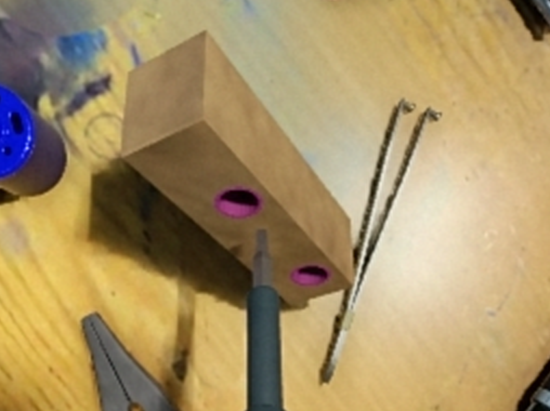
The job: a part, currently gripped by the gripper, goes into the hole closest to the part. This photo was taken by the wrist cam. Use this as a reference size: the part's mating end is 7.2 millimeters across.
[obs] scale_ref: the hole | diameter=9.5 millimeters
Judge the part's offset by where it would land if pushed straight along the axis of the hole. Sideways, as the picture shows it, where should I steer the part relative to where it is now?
Further left
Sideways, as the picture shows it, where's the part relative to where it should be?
Too far right
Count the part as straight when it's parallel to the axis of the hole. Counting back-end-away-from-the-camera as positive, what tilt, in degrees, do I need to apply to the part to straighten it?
4 degrees
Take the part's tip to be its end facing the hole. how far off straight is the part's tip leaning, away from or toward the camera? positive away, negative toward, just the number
+4°
